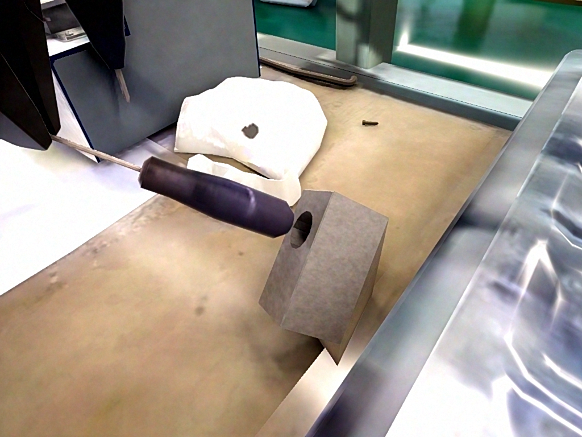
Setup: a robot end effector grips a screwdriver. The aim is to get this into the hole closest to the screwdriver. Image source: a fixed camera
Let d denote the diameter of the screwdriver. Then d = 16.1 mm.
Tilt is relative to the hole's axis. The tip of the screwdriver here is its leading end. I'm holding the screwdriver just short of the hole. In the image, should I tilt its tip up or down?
Down
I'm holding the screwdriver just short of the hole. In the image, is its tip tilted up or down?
Up
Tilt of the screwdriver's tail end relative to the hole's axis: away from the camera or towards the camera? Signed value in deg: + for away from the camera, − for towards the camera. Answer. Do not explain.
2
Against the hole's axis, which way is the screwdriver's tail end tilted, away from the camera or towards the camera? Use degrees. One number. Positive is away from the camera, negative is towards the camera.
2
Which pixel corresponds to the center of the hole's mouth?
(300,229)
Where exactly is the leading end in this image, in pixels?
(288,223)
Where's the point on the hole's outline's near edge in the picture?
(309,233)
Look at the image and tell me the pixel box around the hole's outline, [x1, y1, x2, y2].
[290, 211, 312, 248]
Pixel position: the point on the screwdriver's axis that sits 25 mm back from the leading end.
(230,202)
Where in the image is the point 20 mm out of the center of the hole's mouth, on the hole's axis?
(257,211)
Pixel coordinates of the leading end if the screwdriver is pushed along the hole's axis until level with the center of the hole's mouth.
(301,228)
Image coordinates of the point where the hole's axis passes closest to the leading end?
(288,224)
